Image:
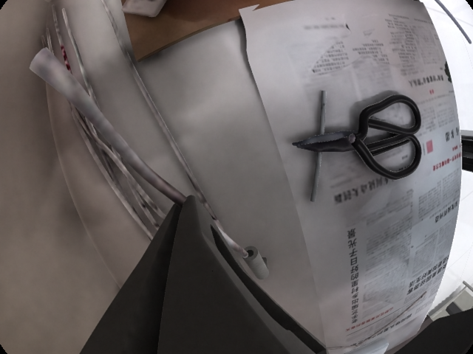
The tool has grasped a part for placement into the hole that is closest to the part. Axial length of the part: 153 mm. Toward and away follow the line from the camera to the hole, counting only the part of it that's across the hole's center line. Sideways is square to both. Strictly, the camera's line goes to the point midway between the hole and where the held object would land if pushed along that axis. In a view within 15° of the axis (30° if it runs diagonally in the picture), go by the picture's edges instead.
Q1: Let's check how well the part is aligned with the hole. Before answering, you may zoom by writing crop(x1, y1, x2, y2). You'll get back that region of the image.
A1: crop(200, 200, 300, 300)
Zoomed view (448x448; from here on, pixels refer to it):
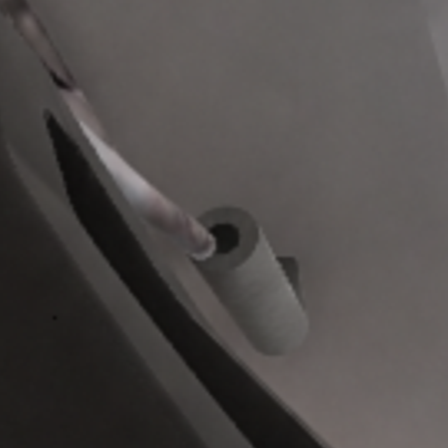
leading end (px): [201, 245]

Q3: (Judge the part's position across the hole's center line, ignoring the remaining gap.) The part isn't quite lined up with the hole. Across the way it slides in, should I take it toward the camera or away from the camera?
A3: away

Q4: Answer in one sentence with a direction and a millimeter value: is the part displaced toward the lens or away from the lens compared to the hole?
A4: It is displaced 1.6 mm toward the lens.
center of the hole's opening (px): [221, 238]

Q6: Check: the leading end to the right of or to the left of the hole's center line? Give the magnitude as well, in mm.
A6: left, 3.5 mm

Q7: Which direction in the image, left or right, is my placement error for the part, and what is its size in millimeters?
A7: Left, 3.5 mm
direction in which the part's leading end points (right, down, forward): [0.35, 0.56, 0.75]

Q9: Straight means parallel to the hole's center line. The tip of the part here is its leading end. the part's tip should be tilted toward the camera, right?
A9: yes

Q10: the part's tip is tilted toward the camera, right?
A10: no

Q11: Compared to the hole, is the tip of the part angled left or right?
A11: Right.

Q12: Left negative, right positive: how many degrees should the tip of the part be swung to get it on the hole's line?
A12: -8°
